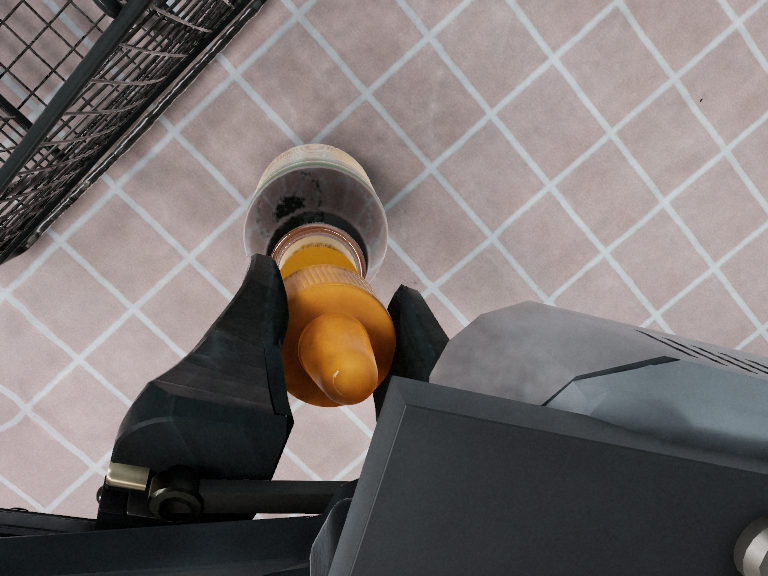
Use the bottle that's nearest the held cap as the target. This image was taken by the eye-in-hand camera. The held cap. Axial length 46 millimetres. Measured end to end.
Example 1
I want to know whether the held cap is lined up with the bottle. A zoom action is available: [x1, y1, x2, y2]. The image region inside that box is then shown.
[130, 230, 470, 570]
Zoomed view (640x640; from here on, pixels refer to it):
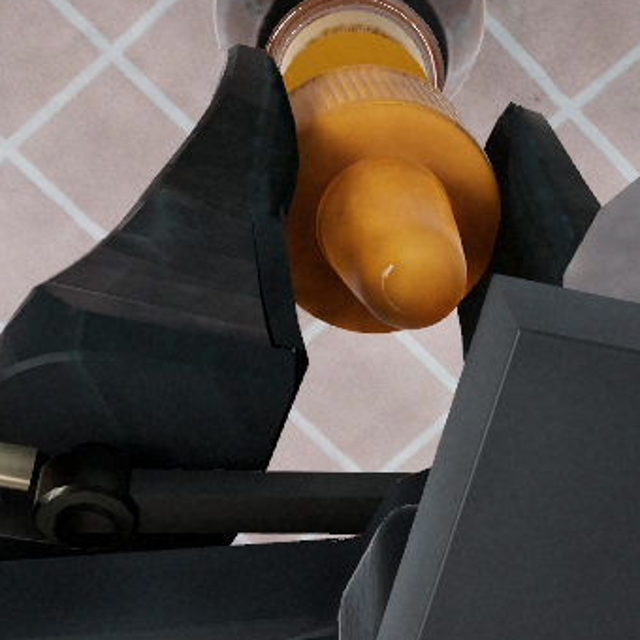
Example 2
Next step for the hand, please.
Swing the held cap's tail end 6° to the left and 4° further from the camera, pivoting on its leading end. Shift the held cap 1.7 mm further from the camera. Then guide it straight on.
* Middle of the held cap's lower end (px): (362, 180)
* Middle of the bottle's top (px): (354, 108)
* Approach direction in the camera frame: [-0.09, -0.28, 0.95]
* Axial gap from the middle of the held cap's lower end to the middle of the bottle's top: 39.5 mm
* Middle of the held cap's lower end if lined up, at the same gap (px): (357, 192)
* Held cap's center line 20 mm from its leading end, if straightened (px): (364, 234)
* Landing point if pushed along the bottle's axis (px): (358, 98)
